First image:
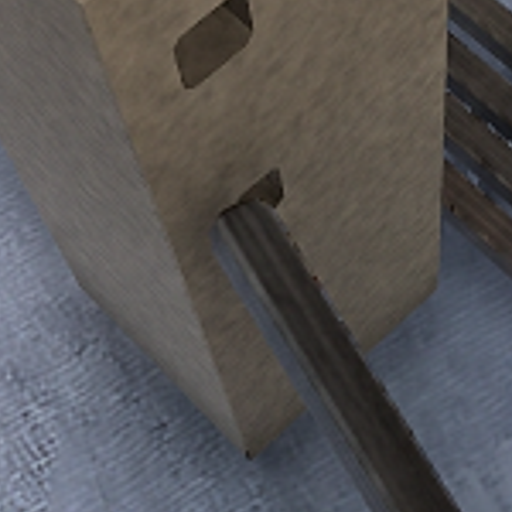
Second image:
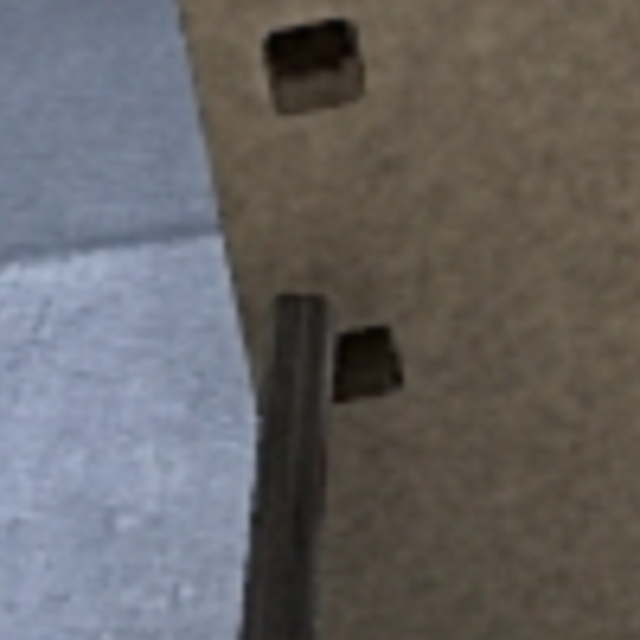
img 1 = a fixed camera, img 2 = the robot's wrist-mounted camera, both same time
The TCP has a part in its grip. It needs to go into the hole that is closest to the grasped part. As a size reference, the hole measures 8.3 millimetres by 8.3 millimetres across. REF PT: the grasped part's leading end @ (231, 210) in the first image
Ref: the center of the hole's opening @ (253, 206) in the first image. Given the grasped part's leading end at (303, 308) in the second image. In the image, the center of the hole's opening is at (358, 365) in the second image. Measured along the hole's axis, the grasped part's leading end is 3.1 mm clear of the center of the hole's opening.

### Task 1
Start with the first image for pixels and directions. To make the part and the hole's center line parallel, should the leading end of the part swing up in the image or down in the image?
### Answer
Down
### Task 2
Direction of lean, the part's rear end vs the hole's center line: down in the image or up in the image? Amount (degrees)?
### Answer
Down, 15 degrees
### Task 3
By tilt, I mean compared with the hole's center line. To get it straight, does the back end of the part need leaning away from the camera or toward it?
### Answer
Toward the camera
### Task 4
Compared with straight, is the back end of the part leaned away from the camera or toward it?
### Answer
Away from the camera
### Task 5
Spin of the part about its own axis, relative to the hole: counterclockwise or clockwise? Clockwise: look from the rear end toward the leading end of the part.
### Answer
Clockwise
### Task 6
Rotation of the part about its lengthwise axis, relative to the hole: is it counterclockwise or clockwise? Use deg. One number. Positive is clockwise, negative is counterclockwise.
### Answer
10
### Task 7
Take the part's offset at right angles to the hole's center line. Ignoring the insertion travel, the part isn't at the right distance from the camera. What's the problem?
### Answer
It's too close to the camera.
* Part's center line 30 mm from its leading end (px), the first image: (390, 470)
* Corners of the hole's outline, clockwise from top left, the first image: (219, 213), (278, 163), (285, 199), (228, 247)
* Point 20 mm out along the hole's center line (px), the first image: (384, 330)
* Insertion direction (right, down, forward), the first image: [-0.69, -0.65, 0.31]
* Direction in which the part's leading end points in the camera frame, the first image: [-0.52, -0.84, 0.16]
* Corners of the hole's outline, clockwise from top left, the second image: (310, 337), (396, 321), (405, 391), (321, 407)
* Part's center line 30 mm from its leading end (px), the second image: (282, 571)
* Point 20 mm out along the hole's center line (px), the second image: (389, 493)
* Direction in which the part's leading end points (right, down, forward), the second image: [0.05, -0.83, 0.56]
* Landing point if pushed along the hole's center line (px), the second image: (299, 289)
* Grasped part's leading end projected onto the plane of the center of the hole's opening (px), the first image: (210, 190)
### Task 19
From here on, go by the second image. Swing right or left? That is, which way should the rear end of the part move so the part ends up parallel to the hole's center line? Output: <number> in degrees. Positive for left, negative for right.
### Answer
-13
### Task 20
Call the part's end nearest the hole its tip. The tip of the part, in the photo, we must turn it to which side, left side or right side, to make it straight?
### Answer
left
